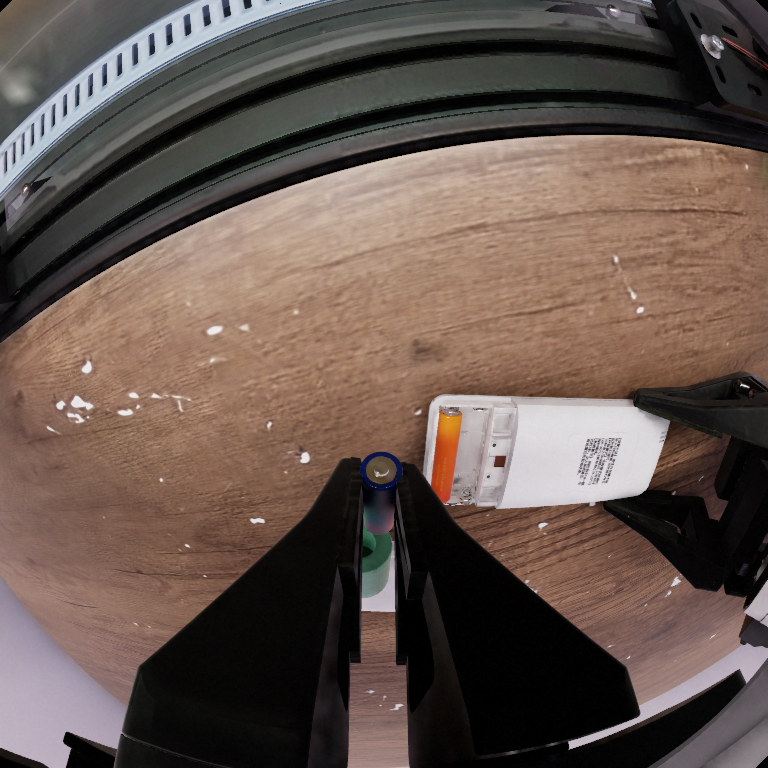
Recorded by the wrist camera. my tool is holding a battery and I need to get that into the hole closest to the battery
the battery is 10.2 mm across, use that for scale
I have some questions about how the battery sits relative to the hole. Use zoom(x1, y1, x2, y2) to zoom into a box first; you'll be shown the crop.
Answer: zoom(290, 460, 430, 600)
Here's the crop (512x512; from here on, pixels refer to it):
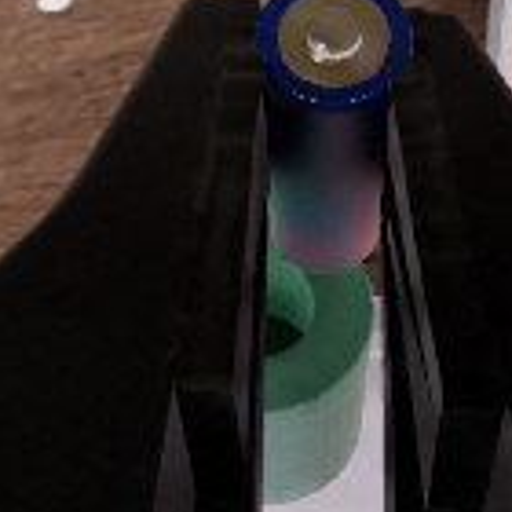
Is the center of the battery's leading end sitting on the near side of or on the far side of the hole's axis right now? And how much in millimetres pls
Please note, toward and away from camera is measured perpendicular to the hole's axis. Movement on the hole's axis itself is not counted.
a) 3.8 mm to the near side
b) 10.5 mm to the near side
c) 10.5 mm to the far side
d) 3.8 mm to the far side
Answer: d
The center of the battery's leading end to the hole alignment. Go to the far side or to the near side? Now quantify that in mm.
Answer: near side, 3.8 mm
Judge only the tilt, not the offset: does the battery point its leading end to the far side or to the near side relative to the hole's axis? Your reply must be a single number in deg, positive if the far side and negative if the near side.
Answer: 9.8
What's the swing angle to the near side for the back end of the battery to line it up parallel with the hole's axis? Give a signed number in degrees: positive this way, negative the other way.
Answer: -9.8
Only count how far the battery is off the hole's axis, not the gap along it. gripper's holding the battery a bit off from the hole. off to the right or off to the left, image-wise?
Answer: to the right
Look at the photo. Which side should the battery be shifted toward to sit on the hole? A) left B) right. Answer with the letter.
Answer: A
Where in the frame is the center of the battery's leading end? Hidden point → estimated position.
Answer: [325, 224]
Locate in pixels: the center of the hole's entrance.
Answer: [255, 304]
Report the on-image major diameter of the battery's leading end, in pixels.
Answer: 110 px
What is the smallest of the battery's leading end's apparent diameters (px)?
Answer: 102 px
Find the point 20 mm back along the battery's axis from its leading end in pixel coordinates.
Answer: [328, 154]
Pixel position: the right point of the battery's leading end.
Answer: [379, 222]
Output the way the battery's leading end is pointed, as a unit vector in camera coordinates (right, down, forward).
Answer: [-0.03, 0.61, 0.79]
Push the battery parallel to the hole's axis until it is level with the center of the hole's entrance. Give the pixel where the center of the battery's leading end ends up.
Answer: [324, 267]
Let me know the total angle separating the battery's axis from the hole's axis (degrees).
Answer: 9.8°
